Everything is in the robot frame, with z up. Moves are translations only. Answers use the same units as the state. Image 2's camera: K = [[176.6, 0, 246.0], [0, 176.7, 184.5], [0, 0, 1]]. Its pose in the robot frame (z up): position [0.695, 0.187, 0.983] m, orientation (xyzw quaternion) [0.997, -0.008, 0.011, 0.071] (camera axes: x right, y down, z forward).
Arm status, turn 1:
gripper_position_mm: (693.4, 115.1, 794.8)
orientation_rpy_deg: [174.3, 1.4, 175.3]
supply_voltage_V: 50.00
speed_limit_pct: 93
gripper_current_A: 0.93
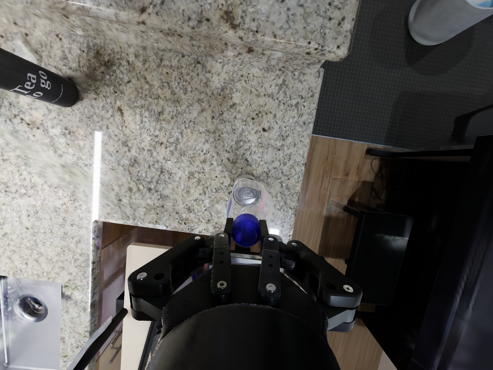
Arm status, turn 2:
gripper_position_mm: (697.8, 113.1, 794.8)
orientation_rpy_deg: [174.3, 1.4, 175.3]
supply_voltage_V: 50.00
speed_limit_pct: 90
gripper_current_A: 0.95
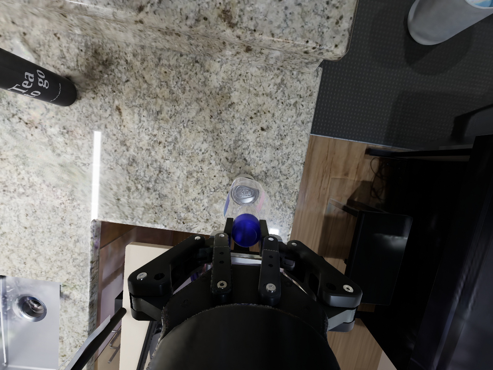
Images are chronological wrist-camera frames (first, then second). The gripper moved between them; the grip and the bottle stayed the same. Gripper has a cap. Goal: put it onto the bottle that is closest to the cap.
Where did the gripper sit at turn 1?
(693.4, 115.1, 794.8)

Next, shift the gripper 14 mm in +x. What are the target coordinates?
(711.8, 113.1, 794.8)
